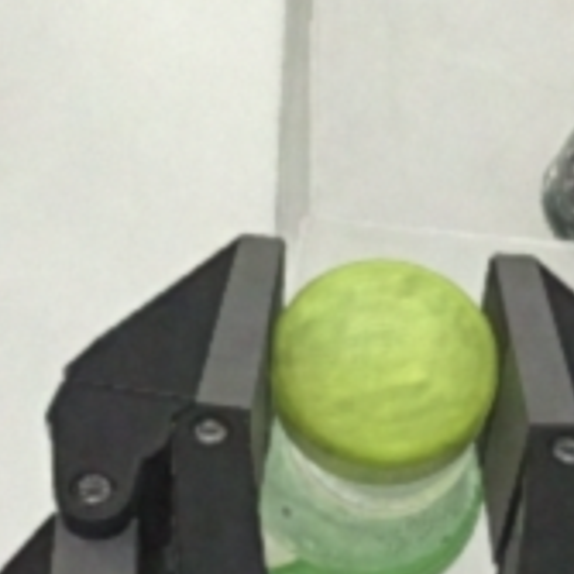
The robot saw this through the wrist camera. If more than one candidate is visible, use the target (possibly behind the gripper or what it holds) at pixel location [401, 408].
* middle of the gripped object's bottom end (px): (380, 383)
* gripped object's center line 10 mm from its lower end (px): (384, 357)
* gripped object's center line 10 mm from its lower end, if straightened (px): (398, 359)
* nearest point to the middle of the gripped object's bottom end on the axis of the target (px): (425, 381)
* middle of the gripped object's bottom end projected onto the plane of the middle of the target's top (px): (359, 410)
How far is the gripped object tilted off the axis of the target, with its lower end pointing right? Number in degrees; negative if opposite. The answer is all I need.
10
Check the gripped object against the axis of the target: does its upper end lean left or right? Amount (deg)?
10 degrees left
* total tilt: 10 degrees
